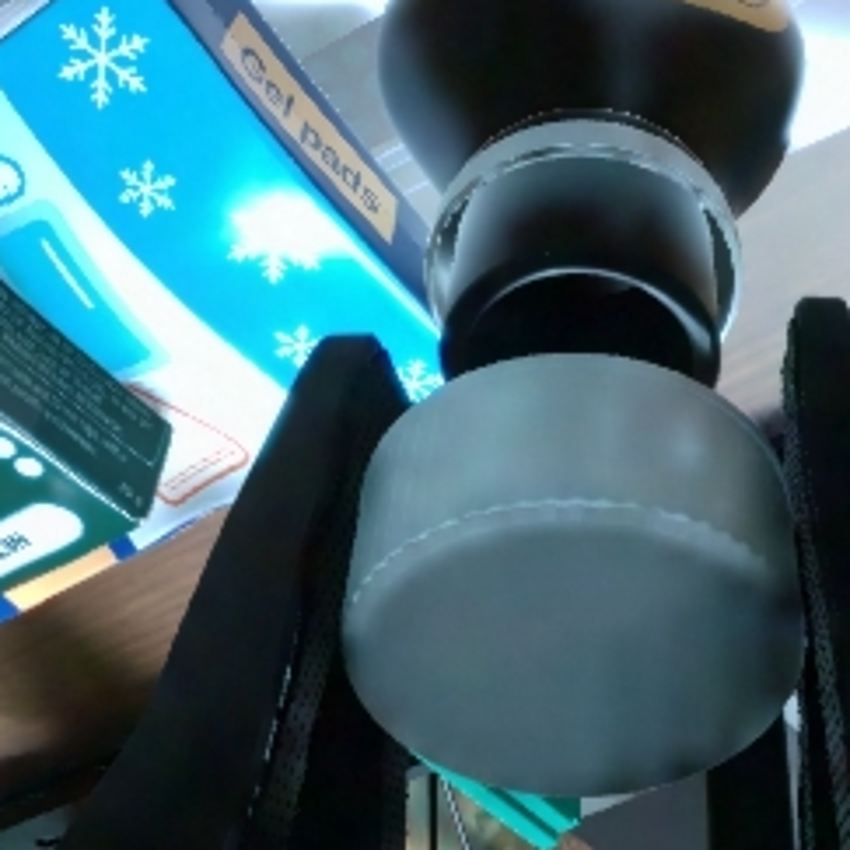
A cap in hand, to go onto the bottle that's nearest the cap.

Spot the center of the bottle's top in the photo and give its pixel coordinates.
(579, 366)

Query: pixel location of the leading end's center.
(575, 523)

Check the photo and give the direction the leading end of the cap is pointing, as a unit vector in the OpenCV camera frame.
[0.01, -0.59, 0.80]

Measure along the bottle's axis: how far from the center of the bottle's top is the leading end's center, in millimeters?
24 mm

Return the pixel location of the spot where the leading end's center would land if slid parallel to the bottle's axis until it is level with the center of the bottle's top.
(583, 318)

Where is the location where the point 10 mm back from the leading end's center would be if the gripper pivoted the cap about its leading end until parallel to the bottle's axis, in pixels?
(571, 630)

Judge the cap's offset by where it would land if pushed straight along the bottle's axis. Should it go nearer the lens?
No

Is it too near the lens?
Yes

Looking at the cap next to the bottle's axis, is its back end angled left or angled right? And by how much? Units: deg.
right, 1 deg

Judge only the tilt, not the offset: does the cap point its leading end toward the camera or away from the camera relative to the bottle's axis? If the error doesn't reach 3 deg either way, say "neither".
neither
